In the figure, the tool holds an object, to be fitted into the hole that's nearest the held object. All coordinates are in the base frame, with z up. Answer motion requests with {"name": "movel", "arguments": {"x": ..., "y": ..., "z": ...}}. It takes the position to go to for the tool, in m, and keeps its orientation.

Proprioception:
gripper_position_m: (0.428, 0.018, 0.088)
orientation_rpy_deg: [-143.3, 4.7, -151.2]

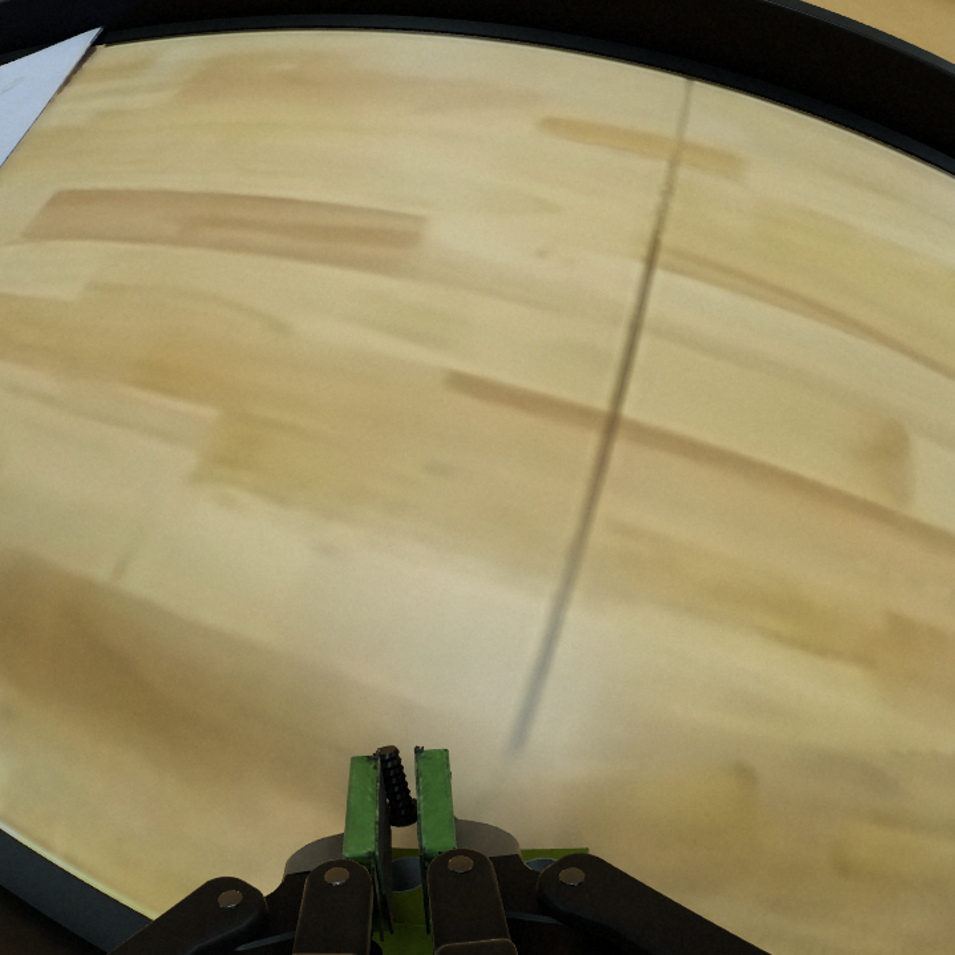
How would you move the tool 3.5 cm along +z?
{"name": "movel", "arguments": {"x": 0.428, "y": 0.018, "z": 0.123}}
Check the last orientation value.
[-143.3, 4.7, -151.2]
